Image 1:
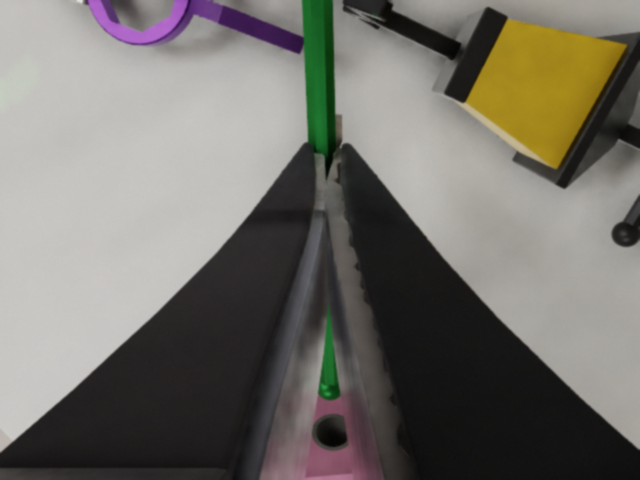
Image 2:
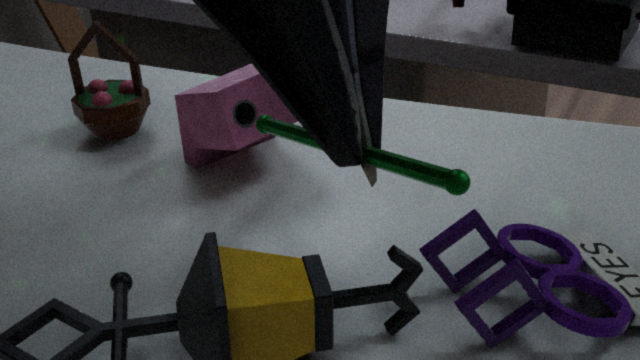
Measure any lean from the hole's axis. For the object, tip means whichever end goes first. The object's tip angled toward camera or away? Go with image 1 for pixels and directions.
toward

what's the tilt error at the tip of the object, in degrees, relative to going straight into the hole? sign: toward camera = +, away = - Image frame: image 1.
+10°

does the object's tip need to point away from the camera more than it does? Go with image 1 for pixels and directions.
yes

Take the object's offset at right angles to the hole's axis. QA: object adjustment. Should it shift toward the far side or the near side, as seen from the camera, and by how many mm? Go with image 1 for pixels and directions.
Near side, 2.8 mm

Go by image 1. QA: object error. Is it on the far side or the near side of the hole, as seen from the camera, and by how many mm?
Far side, 2.8 mm
